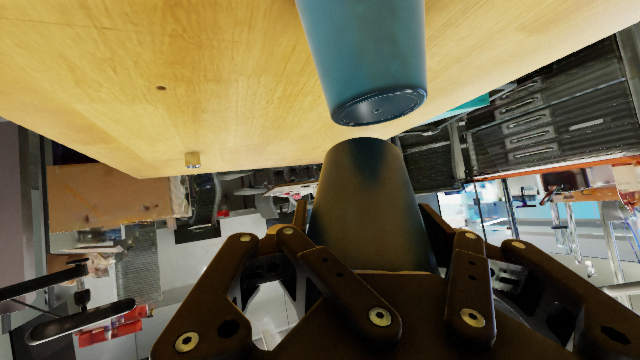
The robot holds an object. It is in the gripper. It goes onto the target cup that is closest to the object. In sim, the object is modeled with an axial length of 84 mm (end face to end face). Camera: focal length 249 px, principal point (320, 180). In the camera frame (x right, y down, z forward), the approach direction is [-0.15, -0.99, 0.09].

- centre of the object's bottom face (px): (362, 160)
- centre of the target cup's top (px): (377, 112)
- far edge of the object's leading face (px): (364, 179)
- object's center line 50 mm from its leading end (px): (364, 226)
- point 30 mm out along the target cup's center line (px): (386, 162)
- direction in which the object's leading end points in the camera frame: [0.06, -0.86, 0.50]
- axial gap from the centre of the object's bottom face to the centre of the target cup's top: 21 mm
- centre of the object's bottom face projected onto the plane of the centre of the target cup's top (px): (357, 131)
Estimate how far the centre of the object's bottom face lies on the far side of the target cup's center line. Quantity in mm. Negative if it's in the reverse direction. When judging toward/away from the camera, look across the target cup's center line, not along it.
34
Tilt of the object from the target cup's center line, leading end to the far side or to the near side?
far side
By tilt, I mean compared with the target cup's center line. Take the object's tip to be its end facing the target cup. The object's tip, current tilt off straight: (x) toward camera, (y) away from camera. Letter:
y
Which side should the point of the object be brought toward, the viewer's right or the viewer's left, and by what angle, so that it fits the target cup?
The viewer's left, 5.0°
